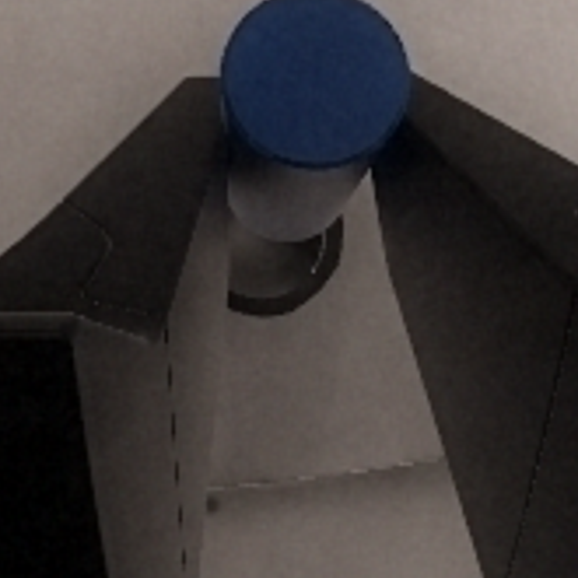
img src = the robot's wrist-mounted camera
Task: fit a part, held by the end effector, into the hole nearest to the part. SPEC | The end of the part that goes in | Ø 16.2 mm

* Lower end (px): (286, 180)
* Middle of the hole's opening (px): (261, 234)
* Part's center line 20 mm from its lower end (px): (295, 148)
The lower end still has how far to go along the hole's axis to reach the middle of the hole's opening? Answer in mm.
Unclear when looking along the axis: probably 0 to 13 mm. A side view would settle it.
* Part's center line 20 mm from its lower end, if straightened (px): (292, 156)
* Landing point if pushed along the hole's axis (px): (285, 185)
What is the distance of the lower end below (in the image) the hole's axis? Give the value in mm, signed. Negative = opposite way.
-7
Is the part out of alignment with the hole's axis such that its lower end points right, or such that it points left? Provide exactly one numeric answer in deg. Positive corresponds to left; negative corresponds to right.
+1
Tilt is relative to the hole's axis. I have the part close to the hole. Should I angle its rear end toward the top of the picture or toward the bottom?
Bottom
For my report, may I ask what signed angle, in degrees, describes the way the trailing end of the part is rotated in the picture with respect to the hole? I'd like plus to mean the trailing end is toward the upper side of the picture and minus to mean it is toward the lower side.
+2°
